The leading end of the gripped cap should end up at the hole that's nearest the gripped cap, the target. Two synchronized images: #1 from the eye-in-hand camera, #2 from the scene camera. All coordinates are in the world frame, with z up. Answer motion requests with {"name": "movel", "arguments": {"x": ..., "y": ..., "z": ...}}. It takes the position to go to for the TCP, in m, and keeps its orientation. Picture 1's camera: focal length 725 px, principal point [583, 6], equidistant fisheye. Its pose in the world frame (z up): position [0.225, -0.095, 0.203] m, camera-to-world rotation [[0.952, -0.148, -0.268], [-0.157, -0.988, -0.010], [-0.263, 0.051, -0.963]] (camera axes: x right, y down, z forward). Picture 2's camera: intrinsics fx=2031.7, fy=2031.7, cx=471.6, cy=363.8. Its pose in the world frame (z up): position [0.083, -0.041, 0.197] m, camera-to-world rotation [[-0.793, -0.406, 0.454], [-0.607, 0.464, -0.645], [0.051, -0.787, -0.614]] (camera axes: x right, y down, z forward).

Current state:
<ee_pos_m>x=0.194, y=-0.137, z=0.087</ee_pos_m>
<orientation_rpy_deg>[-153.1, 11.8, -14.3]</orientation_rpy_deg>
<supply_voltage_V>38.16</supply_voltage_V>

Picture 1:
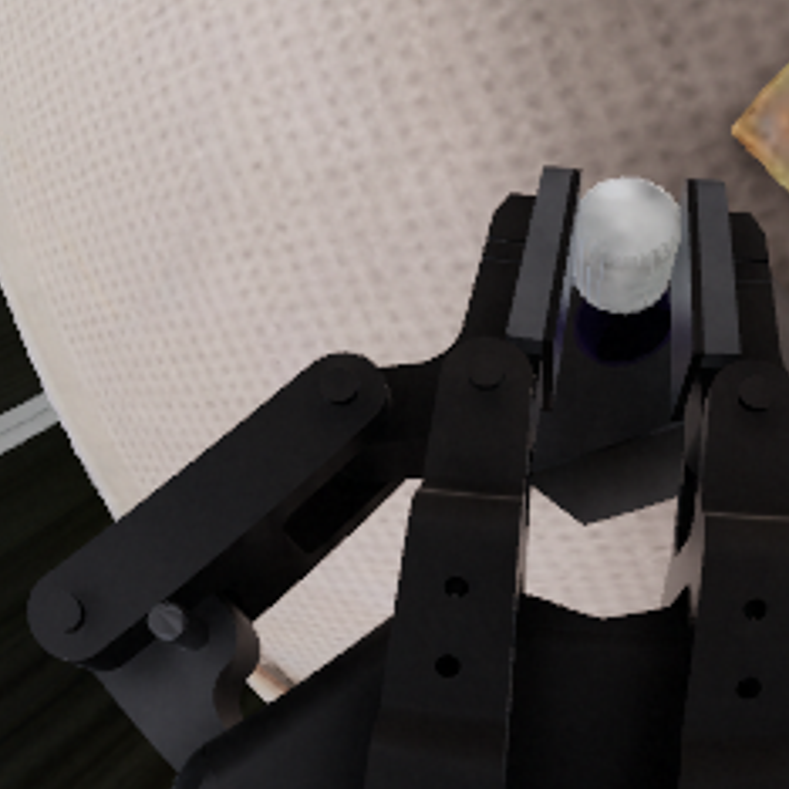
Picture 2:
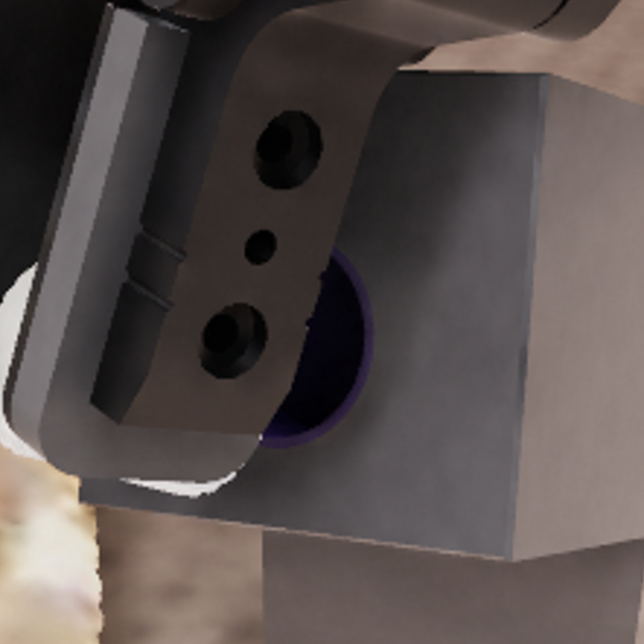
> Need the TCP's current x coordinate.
0.194
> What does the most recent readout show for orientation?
[-153.1, 11.8, -14.3]
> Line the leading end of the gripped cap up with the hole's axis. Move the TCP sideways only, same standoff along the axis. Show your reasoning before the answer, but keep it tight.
Now at x=0.194, y=-0.137, z=0.087
Move by x=0.000, y=-0.004, z=0.006
x: 0.194 + 0.000 = 0.194
y: -0.137 - 0.004 = -0.141
z: 0.087 + 0.006 = 0.093
Answer: {"name": "movel", "arguments": {"x": 0.194, "y": -0.141, "z": 0.093}}
